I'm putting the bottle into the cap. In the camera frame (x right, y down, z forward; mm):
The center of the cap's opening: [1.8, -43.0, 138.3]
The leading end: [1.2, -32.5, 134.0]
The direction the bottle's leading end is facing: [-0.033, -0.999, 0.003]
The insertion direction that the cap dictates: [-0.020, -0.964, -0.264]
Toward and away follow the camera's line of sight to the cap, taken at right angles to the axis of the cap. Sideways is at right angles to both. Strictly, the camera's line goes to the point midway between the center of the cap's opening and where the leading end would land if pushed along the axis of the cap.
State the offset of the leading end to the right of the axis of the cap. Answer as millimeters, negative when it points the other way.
-1

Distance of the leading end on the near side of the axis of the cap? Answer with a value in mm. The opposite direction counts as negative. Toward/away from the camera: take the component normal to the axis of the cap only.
7

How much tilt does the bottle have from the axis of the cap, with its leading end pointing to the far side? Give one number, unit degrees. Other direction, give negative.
15

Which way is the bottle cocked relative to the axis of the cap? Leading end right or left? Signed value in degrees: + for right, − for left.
-1
